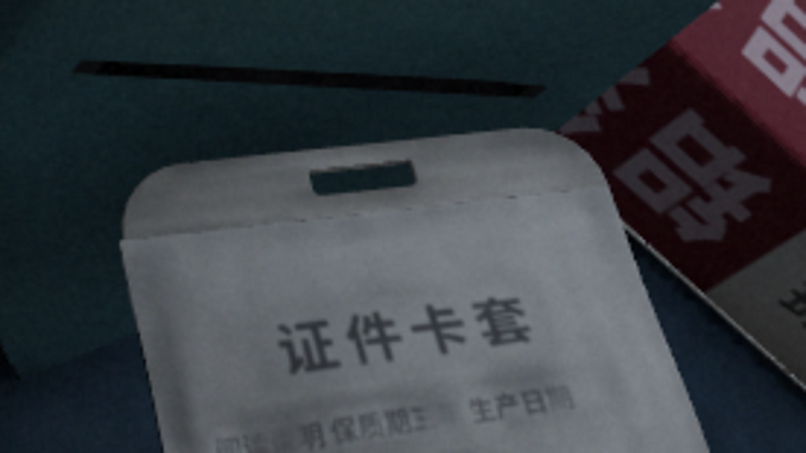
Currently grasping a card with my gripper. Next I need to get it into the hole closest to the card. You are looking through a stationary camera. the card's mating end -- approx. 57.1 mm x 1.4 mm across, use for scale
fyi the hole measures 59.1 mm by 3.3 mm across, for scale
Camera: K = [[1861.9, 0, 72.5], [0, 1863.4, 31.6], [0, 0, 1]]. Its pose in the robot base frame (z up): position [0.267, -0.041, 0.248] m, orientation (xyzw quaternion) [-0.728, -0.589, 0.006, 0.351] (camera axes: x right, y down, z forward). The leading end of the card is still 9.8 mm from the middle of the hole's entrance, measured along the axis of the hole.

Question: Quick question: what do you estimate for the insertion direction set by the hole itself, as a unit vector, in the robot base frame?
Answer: [-0.99, 0.14, 0.00]

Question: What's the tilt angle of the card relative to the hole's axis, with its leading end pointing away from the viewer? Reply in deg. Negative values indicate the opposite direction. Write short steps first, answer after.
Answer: If it were straight, the card would be seen about 66° from end-on
It's seen about 65° from end-on
Its rear end leans 66 - 65 = 1° toward the viewer, so its leading end points away from the viewer
So: 1

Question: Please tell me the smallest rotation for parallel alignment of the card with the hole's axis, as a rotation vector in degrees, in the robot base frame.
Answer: [0, 1, 1]

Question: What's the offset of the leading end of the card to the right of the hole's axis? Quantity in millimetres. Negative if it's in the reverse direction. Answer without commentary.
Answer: 0.7

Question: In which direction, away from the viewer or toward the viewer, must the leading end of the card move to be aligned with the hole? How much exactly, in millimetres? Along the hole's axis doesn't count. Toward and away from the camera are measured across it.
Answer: 1.8 mm away

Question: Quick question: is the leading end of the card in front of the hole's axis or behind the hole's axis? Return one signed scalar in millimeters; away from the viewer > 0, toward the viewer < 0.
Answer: -1.8

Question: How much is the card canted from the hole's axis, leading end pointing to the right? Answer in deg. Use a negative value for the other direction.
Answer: 0

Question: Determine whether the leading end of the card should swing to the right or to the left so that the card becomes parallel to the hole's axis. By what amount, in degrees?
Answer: 0 degrees

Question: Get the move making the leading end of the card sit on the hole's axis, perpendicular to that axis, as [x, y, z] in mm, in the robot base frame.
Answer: [0.1, 0.6, -1.8]

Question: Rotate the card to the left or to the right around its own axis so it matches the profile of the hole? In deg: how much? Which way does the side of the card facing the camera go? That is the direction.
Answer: 18 degrees right

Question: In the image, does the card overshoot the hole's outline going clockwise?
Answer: No.

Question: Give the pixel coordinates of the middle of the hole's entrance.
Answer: (325, 79)

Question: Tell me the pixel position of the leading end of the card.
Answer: (350, 145)

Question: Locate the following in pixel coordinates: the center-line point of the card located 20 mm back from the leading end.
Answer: (397, 308)

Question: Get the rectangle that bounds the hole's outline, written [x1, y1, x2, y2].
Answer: [97, 62, 526, 95]

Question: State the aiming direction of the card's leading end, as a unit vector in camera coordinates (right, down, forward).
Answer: [-0.18, -0.85, 0.50]

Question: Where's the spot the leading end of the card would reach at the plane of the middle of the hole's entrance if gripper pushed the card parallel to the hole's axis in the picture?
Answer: (328, 71)

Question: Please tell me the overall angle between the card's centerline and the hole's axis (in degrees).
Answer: 1
